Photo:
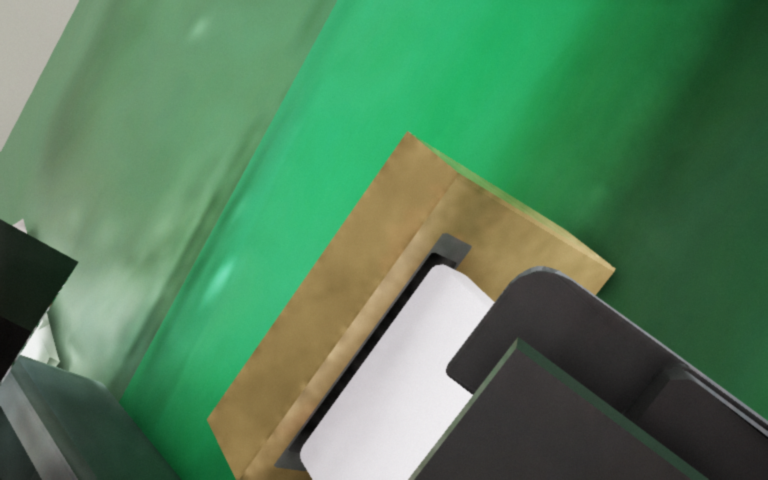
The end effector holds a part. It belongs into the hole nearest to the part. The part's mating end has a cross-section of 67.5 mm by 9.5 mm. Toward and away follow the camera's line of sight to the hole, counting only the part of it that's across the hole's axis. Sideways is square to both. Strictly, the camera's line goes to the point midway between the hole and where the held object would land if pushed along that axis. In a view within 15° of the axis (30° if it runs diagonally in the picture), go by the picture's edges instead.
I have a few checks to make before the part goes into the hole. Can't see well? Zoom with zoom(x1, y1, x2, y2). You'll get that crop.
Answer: zoom(240, 150, 570, 480)
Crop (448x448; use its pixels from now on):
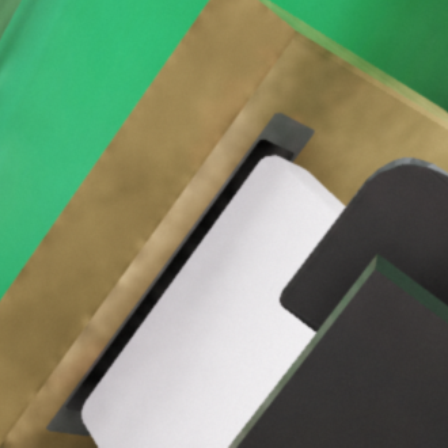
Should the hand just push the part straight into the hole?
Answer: No. Shift the part 1.8 mm to the near side. Then guide it straight in.
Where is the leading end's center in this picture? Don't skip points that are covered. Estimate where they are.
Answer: (184, 288)
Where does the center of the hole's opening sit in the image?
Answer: (177, 283)
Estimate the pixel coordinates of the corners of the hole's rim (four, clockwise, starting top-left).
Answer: (261, 137), (295, 153), (102, 414), (63, 408)
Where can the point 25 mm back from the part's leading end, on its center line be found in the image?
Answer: (251, 372)
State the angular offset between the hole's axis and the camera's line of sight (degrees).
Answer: 51°
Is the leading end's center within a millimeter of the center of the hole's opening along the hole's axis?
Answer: yes
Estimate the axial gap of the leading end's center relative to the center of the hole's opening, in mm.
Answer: 0.7 mm
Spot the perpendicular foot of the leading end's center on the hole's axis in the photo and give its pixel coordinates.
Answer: (179, 285)
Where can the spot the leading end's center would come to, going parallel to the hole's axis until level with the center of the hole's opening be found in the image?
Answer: (183, 286)
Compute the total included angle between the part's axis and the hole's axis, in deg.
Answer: 1°
